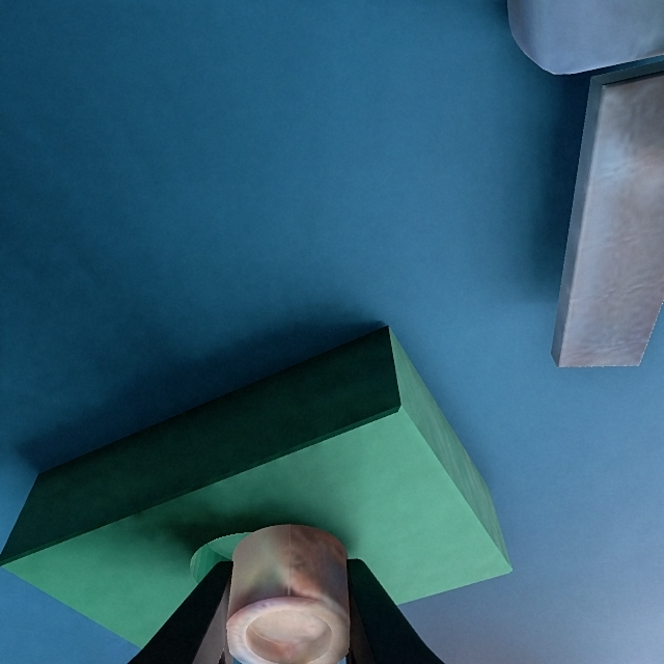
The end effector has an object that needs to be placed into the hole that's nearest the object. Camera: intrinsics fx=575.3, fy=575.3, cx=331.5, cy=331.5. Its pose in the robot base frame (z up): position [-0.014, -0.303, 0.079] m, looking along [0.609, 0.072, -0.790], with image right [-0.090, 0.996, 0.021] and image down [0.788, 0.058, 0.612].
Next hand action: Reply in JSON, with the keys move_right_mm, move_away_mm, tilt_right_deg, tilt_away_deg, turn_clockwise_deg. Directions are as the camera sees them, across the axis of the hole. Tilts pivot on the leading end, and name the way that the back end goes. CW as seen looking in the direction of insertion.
{"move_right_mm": -5.6, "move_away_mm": 6.0, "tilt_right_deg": 0, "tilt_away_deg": 5, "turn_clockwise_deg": 0}

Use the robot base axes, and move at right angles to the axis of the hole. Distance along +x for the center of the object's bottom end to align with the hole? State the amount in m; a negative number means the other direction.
0.0059

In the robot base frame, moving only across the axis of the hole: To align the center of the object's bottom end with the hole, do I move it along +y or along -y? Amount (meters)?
0.0056 m -y

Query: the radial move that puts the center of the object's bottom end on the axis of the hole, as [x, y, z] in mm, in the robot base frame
[5.9, -5.6, 0.0]

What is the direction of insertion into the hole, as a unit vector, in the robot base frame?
[0.00, 0.00, -1.00]
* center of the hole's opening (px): [260, 572]
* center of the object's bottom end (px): [290, 561]
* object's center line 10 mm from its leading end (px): [288, 611]
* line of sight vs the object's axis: 54 degrees
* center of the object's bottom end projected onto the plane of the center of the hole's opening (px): [290, 556]
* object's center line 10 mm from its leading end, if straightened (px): [288, 614]
